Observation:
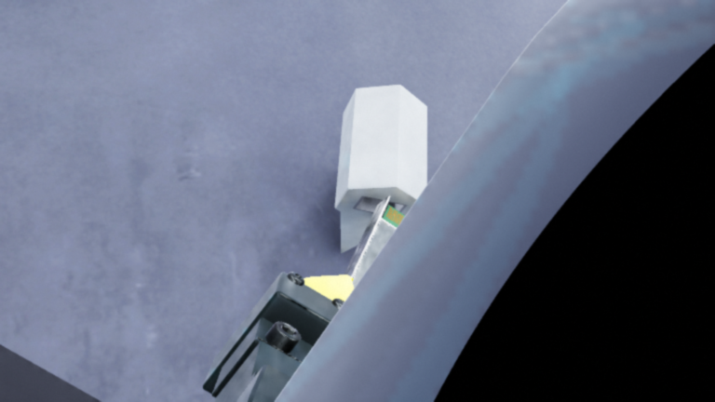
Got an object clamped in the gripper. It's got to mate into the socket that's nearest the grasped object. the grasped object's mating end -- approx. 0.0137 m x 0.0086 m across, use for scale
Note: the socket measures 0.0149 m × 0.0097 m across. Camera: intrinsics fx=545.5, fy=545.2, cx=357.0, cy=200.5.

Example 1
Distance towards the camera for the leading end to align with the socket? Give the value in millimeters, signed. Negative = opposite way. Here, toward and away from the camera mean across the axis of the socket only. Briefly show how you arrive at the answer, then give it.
Leading end at (400, 209), socket at (379, 207)
Gap along the axis ≈ 3.3 mm
Pushed straight in, it lands at (400, 200)
Its miss has a component of 7.3 px towards the camera
Scale that way ≈ 1.3 px/mm
Offset = 7.3 / 1.3 = 5.6 mm
Answer: -5.6

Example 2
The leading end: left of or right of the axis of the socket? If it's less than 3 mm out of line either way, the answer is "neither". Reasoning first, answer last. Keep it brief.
Leading end at (400, 209), socket at (379, 207)
Gap along the axis ≈ 3.3 mm
Pushed straight in, it lands at (400, 200)
Its miss has a component of 20.3 px right
Scale that way ≈ 2.89 px/mm
Offset = 20.3 / 2.89 = 7.0 mm
Answer: right

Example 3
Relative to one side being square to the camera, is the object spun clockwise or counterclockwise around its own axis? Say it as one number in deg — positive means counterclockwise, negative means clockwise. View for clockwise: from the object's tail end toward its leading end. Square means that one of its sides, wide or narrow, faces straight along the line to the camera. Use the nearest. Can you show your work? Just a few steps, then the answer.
Across its leading end, its midline runs from (383, 198) to (416, 220)
Square to the camera, that would run from (381, 201) to (418, 217)
So it's rolled about 17° clockwise
Answer: -17

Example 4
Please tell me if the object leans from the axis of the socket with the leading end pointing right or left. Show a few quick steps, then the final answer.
Leading end at (400, 209)
10 mm back along its center line: (389, 232)
If it were straight, that would be at (399, 236)
The difference has a component of 9.7 px left
At about 3.04 px/mm, that's 9.7 / 3.04 = 3.2 mm
Its tail end leans asin(3.2 / 10) = 19° that way, so its leading end points right
Answer: right

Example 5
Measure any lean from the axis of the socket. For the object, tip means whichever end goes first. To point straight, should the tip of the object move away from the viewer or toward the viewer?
toward

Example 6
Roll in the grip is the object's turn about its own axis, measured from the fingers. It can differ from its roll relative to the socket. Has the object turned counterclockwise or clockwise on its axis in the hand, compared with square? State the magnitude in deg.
2 degrees clockwise
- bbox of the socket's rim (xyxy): [355, 197, 404, 216]
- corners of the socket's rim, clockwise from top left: (364, 197), (404, 205), (394, 216), (355, 208)
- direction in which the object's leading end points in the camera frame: [0.38, -0.75, 0.55]
